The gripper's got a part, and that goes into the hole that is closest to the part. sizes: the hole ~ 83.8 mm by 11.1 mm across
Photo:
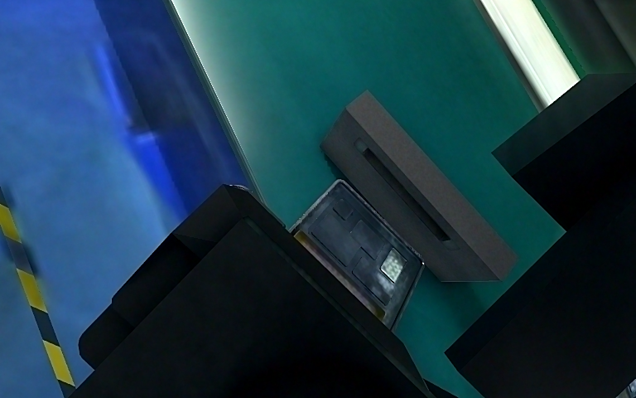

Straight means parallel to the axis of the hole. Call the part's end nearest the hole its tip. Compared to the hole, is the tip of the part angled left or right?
Left.
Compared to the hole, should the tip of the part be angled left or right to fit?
Right.
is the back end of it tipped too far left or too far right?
right
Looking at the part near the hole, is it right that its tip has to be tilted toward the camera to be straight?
Yes
